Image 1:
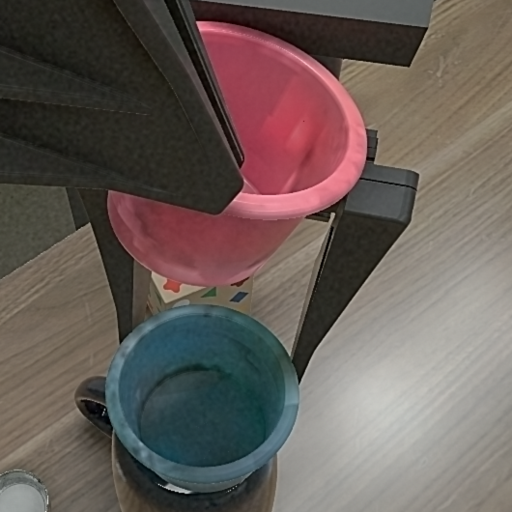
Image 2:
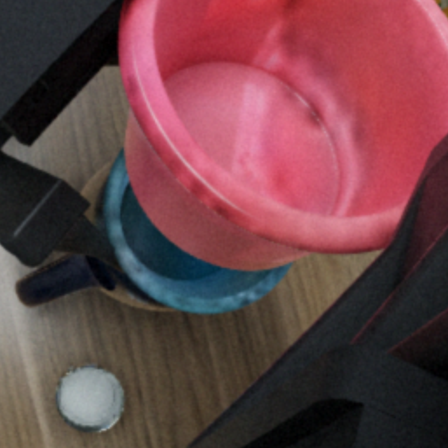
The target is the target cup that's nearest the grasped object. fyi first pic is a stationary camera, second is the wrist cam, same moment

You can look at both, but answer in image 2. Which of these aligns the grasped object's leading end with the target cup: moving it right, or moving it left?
Right

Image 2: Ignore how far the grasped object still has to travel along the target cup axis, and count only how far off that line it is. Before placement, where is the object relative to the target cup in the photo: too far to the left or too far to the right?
It's too far to the left.

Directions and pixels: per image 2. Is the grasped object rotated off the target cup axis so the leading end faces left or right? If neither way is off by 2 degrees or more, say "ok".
Left

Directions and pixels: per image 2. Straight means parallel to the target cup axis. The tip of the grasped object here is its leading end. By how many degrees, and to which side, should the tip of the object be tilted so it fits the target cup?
3° to the right

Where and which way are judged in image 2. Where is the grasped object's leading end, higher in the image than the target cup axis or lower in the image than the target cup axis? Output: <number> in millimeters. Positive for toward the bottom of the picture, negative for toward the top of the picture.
-5.3

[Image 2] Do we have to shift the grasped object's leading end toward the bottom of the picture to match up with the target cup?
Yes

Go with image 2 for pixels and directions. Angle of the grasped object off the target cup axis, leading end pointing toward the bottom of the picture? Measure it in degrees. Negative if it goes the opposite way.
17

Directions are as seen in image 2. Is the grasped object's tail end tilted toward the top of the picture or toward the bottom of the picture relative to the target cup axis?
Up
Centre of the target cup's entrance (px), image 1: (200,386)
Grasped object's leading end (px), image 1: (191,216)
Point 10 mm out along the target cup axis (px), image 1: (200,375)
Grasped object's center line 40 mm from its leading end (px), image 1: (231,123)
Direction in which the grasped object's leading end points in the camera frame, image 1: [-0.17, 0.58, 0.80]
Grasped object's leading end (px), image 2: (236,160)
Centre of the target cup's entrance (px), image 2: (208,209)
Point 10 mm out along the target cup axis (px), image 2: (215,207)
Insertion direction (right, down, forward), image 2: [-0.38, 0.23, 0.90]
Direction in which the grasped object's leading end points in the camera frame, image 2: [-0.41, 0.49, 0.77]
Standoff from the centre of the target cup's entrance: 91.7 mm
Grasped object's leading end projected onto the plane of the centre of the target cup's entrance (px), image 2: (165,192)
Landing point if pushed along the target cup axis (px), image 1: (195,347)
